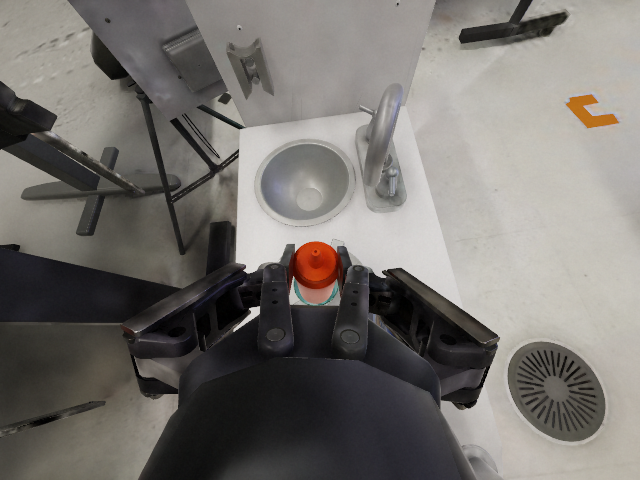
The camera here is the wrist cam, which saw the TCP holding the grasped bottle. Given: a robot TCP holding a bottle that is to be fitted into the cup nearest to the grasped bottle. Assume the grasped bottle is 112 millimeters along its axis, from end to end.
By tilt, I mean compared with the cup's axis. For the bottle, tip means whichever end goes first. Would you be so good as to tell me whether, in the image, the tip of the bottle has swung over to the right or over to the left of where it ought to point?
It has swung 6° over to the left.

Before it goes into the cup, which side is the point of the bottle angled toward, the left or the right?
It's angled toward the left.

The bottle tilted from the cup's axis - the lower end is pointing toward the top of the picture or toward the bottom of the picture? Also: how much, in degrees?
2° down

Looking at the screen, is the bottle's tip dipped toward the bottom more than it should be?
Yes

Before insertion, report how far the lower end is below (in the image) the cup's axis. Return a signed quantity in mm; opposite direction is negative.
4.8

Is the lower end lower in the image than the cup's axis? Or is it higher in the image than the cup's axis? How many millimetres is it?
4.8 mm lower
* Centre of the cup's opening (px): [316, 282]
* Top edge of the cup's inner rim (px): [316, 261]
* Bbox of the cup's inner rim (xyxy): [294, 261, 338, 305]
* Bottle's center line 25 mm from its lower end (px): [316, 281]
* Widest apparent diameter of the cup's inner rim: 44 px
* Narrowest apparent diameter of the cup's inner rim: 43 px
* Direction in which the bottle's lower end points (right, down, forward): [-0.01, 0.37, 0.93]

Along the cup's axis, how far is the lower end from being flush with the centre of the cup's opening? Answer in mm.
Hard to tell when looking along the axis: probably 0 to 20 mm. A look from the side would settle it.
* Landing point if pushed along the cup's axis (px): [316, 287]
